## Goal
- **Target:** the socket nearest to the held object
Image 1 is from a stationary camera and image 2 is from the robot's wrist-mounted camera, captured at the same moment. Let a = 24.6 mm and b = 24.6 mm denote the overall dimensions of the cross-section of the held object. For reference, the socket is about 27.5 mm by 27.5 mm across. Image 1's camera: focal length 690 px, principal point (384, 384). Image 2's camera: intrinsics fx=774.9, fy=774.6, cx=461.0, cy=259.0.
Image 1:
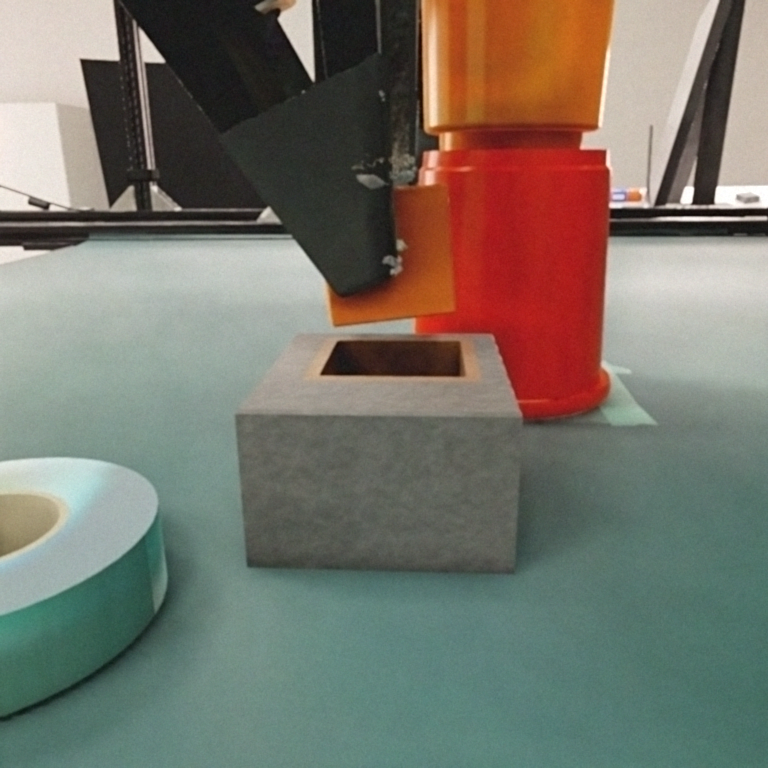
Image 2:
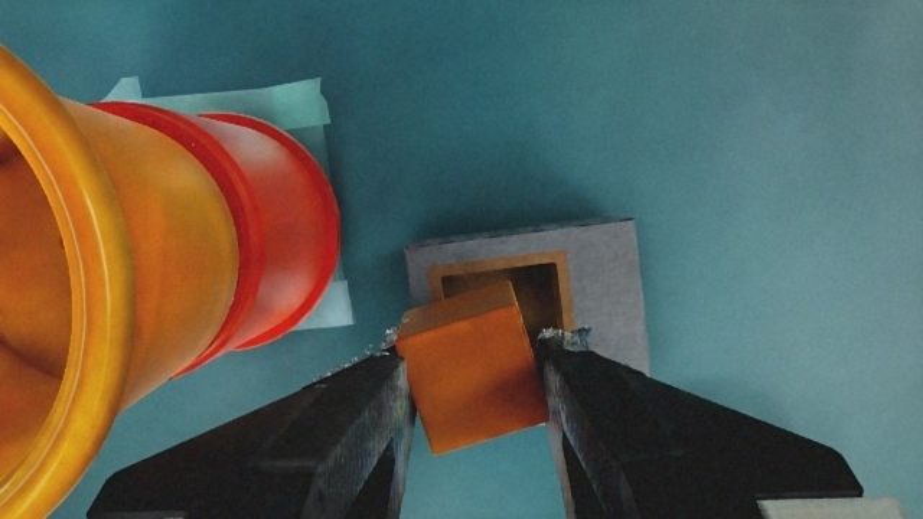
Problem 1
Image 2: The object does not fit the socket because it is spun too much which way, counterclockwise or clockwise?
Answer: counterclockwise

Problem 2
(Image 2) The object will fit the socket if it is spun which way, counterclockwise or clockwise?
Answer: clockwise

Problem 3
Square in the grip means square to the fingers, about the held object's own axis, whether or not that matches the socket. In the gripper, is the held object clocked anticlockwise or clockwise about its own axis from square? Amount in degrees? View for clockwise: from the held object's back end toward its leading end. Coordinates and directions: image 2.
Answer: 15 degrees anticlockwise

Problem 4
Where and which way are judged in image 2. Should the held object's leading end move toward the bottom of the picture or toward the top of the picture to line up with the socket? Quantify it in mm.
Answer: 3 mm up

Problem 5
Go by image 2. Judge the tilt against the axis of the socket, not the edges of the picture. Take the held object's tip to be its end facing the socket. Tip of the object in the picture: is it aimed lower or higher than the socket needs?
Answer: higher

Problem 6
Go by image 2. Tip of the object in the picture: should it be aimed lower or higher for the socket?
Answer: lower

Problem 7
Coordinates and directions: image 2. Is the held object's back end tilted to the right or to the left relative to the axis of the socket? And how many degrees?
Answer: 1 degree left
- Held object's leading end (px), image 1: (387, 311)
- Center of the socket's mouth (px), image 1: (395, 356)
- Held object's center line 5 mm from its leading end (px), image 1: (385, 287)
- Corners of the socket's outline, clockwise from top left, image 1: (337, 340), (460, 340), (466, 377), (318, 375)
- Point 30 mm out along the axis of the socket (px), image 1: (394, 205)
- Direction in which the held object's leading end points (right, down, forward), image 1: [0.10, 0.96, 0.27]
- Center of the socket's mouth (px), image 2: (504, 327)
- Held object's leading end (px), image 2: (473, 346)
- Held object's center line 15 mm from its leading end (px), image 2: (473, 366)
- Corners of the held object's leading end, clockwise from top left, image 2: (403, 311), (509, 278), (541, 380), (437, 412)
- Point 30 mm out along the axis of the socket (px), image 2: (514, 352)
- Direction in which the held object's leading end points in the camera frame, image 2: [0.01, -0.16, 0.99]
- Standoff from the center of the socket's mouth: 8 mm
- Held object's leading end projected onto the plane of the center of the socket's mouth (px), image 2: (472, 340)
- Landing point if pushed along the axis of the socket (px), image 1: (388, 347)
